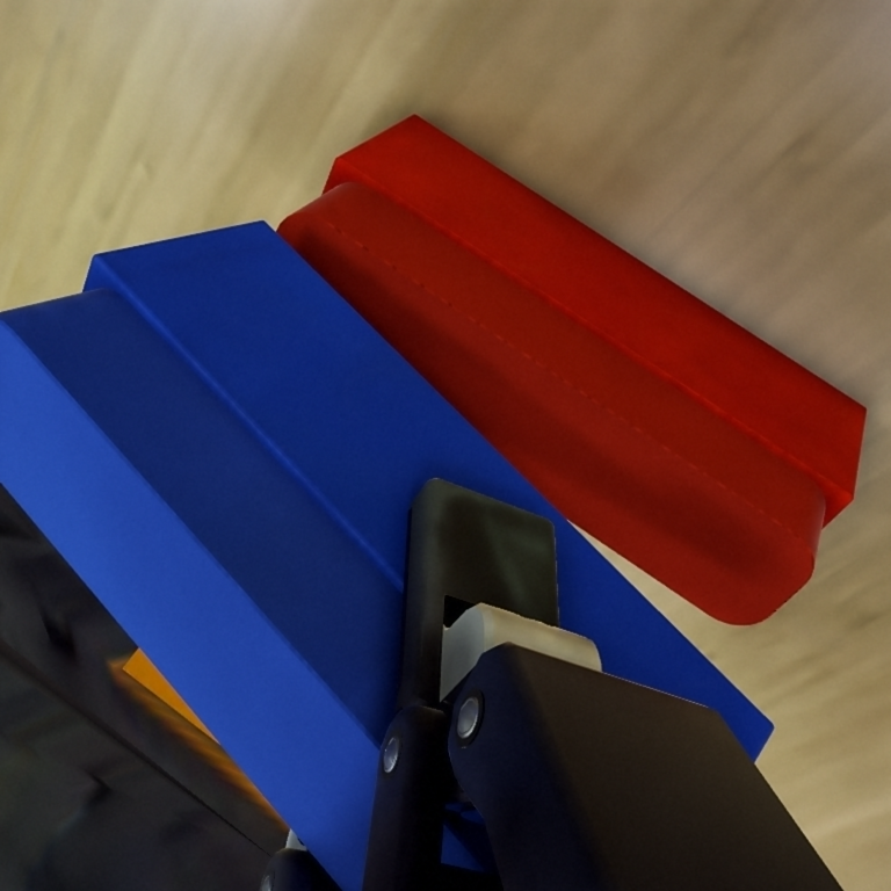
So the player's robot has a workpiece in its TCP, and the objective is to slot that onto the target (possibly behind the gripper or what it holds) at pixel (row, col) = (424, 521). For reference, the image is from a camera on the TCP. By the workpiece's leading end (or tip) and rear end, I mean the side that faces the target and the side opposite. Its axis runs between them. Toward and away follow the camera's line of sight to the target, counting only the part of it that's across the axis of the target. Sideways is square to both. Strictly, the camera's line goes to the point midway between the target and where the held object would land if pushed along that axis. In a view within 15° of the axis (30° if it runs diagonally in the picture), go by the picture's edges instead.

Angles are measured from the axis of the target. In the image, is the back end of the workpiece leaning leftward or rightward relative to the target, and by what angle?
Leftward, 14°

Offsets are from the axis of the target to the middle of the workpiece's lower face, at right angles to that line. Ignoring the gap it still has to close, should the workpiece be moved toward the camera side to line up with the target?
Yes

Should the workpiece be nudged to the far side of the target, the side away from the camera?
No

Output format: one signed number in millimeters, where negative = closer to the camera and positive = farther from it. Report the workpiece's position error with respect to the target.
6.0

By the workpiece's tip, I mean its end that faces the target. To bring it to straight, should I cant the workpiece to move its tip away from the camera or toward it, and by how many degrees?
Tip toward the camera, 2°

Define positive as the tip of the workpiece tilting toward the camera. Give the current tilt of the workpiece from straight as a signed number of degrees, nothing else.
-2

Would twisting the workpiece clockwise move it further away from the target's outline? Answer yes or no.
Yes

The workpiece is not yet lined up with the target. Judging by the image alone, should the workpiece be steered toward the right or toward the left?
Toward the right
